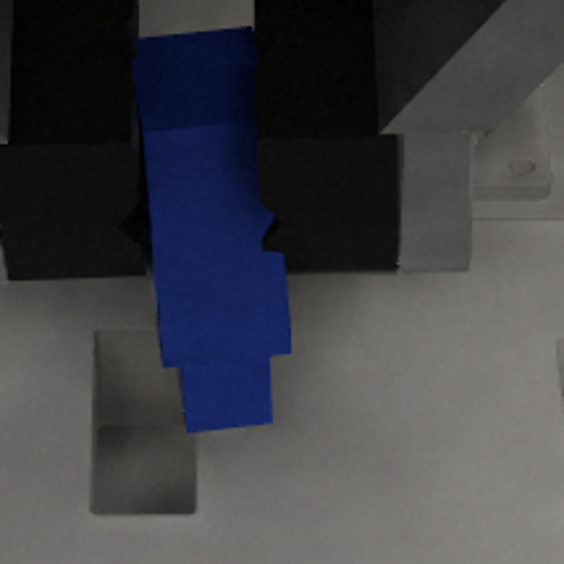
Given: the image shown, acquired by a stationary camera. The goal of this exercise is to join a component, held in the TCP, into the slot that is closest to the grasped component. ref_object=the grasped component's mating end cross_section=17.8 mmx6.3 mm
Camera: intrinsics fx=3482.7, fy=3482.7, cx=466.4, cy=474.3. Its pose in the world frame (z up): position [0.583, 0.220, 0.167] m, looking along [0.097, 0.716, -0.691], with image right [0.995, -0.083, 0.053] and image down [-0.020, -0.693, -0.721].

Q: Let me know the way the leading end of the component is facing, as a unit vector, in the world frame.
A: [0.05, 0.10, -0.99]
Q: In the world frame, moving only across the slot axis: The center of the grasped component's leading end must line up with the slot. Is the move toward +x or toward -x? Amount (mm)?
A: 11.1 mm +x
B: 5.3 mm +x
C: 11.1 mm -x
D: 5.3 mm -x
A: D
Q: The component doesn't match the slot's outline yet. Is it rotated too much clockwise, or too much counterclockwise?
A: It's rotated too much counterclockwise.
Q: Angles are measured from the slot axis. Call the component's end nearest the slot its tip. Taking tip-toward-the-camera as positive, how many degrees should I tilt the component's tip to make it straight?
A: 6 degrees
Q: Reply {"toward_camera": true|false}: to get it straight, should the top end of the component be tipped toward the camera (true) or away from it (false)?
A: {"toward_camera": false}
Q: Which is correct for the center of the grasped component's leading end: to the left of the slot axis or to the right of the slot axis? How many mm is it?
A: Right, 5.3 mm
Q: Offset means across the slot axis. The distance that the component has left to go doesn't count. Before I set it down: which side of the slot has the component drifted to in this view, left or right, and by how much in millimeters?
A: Right, 5.3 millimeters
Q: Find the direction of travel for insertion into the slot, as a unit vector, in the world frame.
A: [0.00, 0.00, -1.00]
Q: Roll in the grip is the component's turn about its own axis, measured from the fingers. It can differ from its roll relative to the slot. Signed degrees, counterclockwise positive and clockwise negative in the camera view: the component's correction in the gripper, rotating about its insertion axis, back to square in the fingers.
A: -7°
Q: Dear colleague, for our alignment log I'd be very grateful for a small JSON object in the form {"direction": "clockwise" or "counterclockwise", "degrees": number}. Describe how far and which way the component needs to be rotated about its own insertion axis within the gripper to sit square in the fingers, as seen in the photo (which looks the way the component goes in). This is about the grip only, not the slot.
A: {"direction": "clockwise", "degrees": 7}
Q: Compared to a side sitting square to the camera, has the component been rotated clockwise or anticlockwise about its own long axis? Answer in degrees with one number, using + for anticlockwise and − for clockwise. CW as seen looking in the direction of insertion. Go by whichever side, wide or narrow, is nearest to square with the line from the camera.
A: 4
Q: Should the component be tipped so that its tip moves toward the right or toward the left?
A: Its tip should move toward the left.
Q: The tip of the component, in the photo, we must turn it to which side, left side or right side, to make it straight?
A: left
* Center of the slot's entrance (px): x=144, y=417
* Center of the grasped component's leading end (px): x=214, y=338
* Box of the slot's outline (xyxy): [89, 326, 196, 514]
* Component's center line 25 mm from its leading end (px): x=199, y=90
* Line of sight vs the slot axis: 47°
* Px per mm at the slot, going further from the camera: 9.1
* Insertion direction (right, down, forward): [-0.05, 0.72, 0.69]
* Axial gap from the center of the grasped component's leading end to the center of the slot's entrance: 7.5 mm
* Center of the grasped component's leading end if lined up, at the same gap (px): x=142, y=342
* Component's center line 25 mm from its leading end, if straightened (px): x=215, y=67
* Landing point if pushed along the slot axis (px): x=214, y=413
